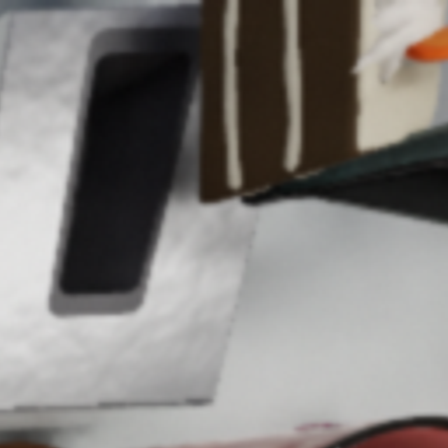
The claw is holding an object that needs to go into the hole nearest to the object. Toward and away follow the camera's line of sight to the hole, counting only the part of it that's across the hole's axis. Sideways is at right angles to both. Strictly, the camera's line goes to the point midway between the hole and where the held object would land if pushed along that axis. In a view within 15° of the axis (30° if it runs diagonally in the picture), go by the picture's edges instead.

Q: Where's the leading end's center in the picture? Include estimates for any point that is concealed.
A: [233, 77]
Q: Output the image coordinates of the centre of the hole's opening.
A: [121, 176]
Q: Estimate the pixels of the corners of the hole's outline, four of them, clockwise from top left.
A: [97, 53], [194, 50], [143, 292], [52, 296]
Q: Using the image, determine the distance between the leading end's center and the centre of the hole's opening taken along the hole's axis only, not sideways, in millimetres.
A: 25 mm
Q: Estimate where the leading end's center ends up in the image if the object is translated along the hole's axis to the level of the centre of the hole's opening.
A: [142, 121]
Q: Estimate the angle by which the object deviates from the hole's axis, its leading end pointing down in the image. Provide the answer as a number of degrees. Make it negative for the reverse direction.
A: -1.9
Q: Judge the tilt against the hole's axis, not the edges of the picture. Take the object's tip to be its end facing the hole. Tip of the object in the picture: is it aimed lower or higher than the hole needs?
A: higher
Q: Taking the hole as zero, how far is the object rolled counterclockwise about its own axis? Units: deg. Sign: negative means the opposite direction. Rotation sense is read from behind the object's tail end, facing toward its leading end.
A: 14.1
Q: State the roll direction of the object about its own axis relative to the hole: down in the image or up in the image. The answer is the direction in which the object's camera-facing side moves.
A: down
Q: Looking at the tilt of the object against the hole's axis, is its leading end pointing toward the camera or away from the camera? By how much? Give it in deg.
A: toward, 3.9 degrees
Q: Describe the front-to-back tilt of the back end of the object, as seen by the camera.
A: Leaning away from the camera
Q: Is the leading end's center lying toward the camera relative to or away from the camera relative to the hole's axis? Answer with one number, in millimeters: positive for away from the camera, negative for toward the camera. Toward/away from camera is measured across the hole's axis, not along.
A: 9
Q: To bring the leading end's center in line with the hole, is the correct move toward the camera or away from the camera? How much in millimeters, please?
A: toward, 9 mm
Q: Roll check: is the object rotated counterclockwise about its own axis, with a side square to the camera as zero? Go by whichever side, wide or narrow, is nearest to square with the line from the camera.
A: no
